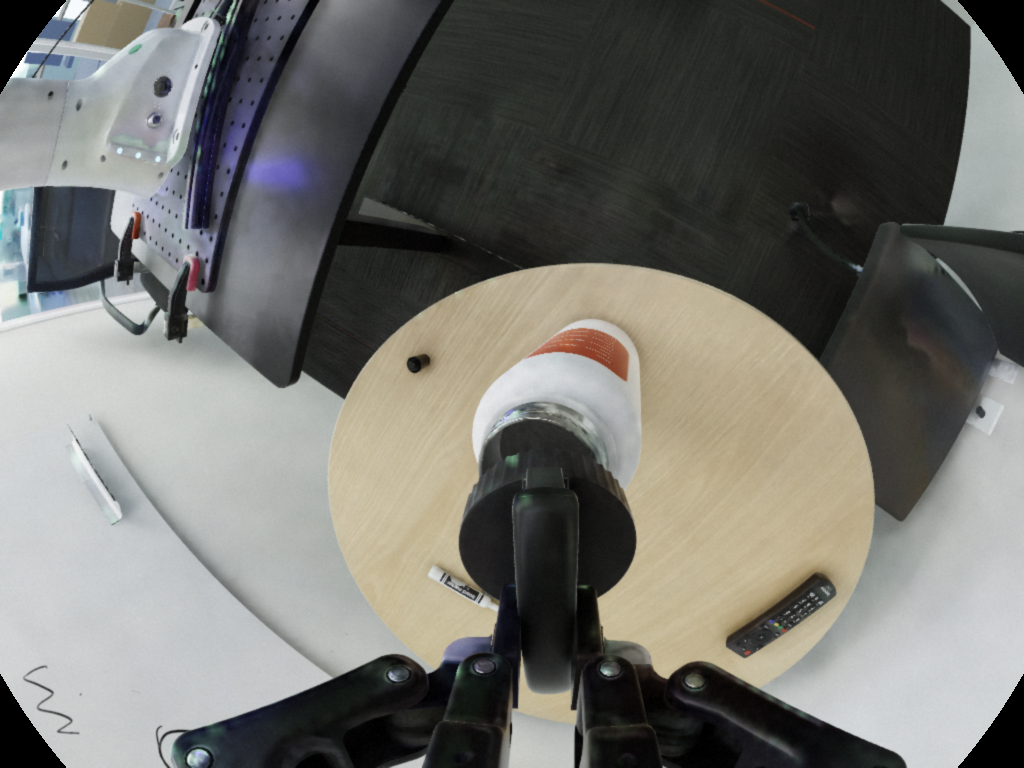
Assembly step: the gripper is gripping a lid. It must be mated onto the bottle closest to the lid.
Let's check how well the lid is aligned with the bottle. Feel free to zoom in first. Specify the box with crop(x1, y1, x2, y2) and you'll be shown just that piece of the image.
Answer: crop(280, 310, 700, 730)
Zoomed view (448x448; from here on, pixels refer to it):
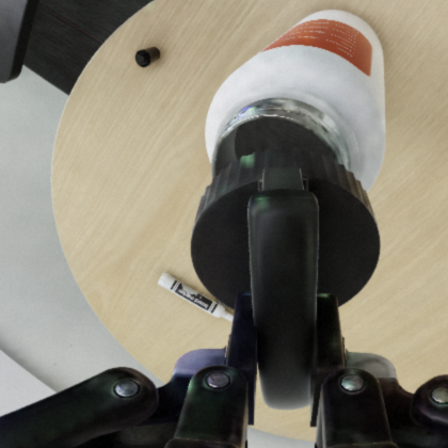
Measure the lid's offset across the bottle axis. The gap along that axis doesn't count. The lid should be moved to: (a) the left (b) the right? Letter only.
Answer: a
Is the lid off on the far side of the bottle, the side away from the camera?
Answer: Yes
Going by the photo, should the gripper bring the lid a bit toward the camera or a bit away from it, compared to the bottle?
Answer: A bit toward the camera, 8.3 mm.
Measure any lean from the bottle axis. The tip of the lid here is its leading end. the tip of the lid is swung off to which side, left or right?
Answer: left
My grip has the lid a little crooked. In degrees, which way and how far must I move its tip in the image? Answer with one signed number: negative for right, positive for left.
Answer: -13°
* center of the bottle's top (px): [274, 178]
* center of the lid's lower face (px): [284, 225]
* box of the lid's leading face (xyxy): [197, 146, 370, 287]
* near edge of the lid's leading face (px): [317, 150]
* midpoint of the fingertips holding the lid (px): [286, 318]
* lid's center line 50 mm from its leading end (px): [285, 317]
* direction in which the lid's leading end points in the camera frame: [0.07, -0.27, 0.96]
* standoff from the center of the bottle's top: 16.0 mm
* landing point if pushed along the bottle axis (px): [292, 204]
